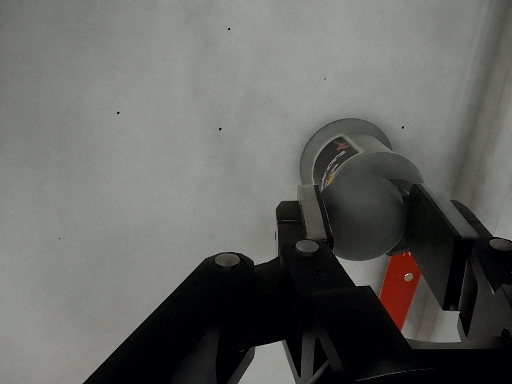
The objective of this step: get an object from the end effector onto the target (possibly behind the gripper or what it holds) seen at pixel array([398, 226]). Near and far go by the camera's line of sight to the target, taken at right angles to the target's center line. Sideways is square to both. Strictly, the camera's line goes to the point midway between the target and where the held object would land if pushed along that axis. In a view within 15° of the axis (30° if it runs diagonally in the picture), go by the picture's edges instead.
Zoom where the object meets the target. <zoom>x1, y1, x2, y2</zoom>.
<zoom>200, 10, 480, 290</zoom>
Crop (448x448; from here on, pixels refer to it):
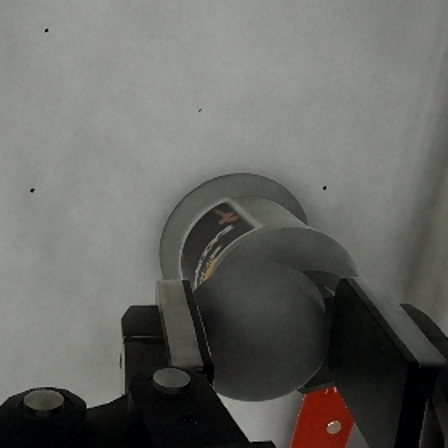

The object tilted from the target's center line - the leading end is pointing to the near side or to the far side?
near side

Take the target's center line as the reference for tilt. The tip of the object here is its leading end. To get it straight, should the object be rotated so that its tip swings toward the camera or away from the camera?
Away from the camera

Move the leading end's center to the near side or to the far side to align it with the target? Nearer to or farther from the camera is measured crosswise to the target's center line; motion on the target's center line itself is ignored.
far side

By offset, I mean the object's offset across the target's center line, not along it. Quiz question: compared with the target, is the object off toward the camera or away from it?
Toward it

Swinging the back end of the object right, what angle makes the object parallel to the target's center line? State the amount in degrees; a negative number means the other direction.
11

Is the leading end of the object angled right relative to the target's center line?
yes

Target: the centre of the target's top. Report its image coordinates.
[317, 346]

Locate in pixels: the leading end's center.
[252, 324]

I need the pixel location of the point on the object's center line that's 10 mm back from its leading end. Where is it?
[261, 353]

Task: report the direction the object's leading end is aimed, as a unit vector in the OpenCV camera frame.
[-0.02, -0.54, 0.84]

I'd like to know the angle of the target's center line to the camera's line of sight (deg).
33°

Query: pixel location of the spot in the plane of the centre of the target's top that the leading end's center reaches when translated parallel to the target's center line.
[241, 308]

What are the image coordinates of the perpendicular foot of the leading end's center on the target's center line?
[332, 363]

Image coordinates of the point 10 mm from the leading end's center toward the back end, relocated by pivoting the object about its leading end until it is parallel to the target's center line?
[267, 345]
